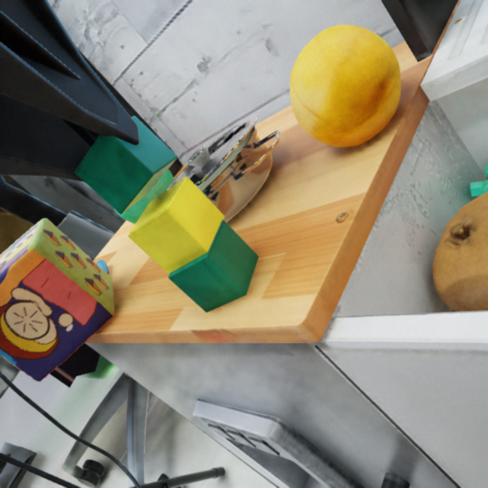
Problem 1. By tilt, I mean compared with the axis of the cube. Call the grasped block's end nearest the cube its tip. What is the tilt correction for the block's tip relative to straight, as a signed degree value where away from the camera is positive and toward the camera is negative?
+15°
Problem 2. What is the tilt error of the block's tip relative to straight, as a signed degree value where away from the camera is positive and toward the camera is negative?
-15°
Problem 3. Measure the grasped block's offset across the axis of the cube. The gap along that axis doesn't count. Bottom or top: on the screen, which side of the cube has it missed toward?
top
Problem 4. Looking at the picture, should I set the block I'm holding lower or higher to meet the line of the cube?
lower
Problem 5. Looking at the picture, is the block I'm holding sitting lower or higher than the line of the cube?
higher
